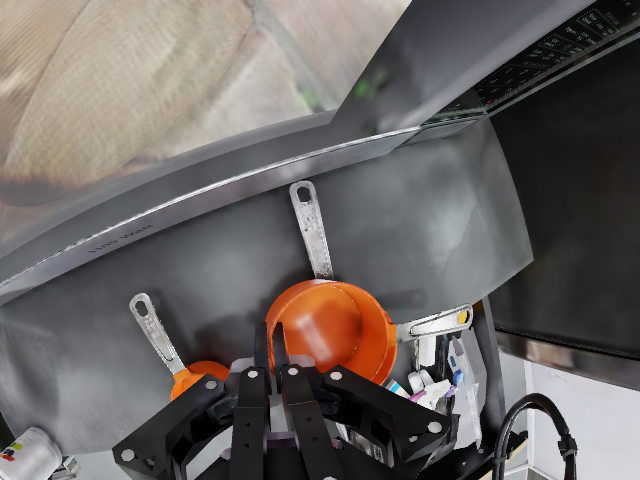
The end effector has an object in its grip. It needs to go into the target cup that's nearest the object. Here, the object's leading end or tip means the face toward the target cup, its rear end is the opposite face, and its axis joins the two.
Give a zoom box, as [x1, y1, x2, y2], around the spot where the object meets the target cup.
[190, 150, 490, 450]
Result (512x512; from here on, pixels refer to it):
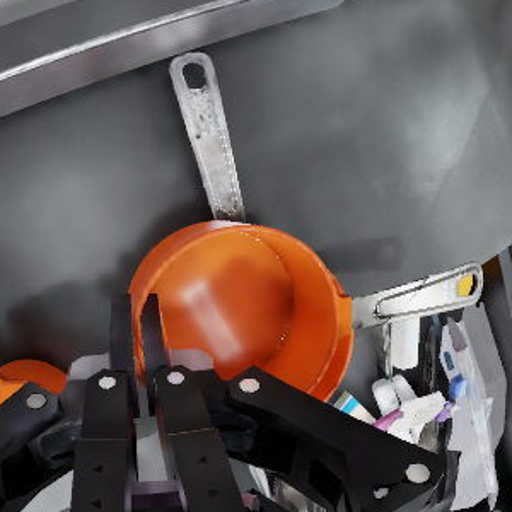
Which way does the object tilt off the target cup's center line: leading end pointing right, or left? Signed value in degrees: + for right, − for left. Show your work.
Leading end at (215, 308)
30 mm back along its center line: (239, 331)
If it were straight, that would be at (234, 329)
The difference has a component of 4.7 px right
At about 2.89 px/mm, that's 4.7 / 2.89 = 1.6 mm
Its rear end leans asin(1.6 / 30) = 3° that way, so its leading end points left
=> -3
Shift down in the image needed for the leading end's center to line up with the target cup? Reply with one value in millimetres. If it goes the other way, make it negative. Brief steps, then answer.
Leading end at (215, 308), target cup at (260, 348)
Gap along the axis ≈ 4.7 mm
Pushed straight in, it lands at (212, 305)
Its miss has a component of 45.5 px up in the image
Scale that way ≈ 2.3 px/mm
Offset = 45.5 / 2.3 = 19.8 mm
=> 19.8
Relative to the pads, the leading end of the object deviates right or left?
left
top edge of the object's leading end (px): (215, 220)
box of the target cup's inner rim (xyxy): [161, 251, 349, 435]
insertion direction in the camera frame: [-0.23, 0.07, 0.97]
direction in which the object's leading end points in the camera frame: [-0.28, 0.04, 0.96]
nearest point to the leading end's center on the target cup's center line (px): (264, 351)
